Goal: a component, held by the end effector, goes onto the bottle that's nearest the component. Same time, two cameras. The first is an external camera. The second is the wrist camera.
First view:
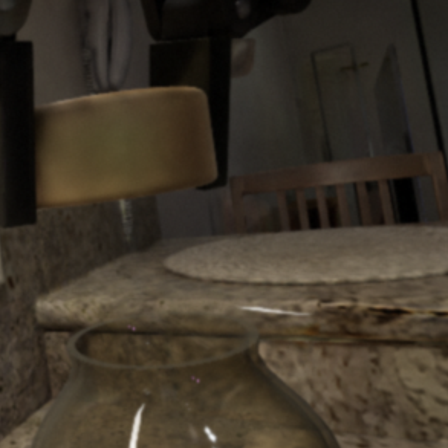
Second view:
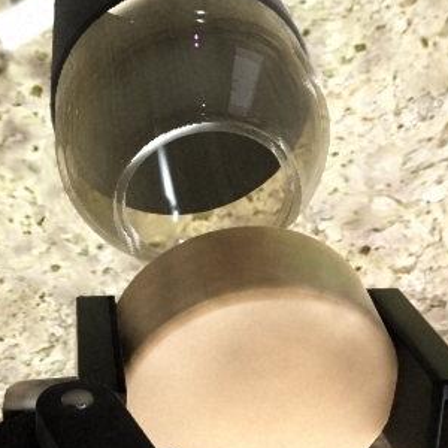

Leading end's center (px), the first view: (106, 195)
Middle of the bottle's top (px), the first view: (158, 335)
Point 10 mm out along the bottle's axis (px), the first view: (151, 290)
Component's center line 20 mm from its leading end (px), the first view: (94, 112)
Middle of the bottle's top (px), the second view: (207, 207)
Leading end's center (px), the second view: (237, 331)
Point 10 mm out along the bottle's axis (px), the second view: (213, 232)
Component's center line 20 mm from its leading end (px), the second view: (256, 402)
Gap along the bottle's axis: 31.8 mm
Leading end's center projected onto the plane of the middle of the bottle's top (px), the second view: (214, 239)
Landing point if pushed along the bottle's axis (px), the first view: (126, 331)
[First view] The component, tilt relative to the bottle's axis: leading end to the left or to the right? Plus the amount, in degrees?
Left, 1 degree
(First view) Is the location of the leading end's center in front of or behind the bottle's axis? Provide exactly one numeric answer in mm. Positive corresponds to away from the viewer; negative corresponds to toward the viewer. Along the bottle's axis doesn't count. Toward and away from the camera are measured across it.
5.3
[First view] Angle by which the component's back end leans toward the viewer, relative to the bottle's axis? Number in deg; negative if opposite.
1
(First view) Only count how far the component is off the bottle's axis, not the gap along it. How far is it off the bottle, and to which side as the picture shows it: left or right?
6.8 mm to the left
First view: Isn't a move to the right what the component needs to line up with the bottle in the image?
Yes
